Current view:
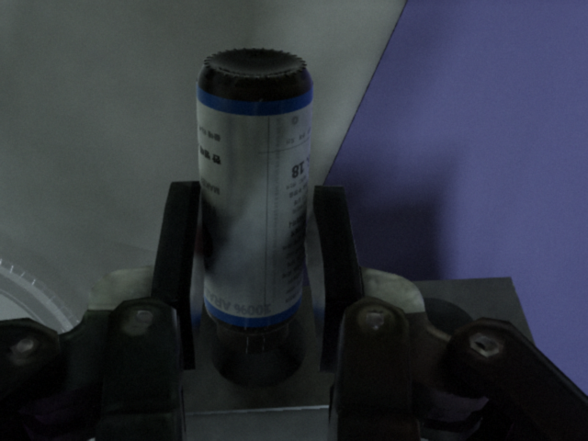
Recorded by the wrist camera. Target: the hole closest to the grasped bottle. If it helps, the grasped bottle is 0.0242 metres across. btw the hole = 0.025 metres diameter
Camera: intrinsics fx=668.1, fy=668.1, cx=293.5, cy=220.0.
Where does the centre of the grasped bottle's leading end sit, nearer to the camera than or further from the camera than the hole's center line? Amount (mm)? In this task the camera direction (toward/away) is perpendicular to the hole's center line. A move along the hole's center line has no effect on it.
further, 2.6 mm

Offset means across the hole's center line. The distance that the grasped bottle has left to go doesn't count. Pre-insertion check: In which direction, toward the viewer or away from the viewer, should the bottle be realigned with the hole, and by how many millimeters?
Toward the viewer, 2.6 mm

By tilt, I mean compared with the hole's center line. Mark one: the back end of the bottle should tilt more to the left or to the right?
left

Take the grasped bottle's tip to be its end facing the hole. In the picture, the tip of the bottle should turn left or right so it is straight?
right

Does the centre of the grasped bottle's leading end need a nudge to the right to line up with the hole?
yes

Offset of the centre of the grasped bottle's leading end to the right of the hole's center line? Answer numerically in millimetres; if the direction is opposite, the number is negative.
-1.1

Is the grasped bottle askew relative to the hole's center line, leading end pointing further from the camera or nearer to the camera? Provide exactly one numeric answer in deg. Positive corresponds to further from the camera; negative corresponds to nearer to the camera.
-15

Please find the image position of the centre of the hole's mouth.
(258, 344)

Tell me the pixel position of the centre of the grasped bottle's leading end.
(252, 329)

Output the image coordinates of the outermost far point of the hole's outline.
(254, 305)

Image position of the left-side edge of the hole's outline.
(209, 349)

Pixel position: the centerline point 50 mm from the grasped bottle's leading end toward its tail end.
(254, 151)

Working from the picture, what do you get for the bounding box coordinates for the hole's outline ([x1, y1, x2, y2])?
[209, 305, 306, 387]

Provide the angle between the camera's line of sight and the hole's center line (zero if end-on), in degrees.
34°

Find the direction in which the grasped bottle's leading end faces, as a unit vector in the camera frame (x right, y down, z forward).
[-0.04, 0.86, 0.51]

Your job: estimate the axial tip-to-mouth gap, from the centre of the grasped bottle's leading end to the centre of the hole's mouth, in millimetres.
2.9 mm

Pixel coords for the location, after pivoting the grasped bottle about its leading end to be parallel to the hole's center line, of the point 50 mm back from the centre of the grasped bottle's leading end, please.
(239, 185)

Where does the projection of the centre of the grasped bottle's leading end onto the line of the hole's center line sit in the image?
(257, 337)

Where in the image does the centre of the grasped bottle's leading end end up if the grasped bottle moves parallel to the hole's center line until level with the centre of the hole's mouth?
(253, 336)
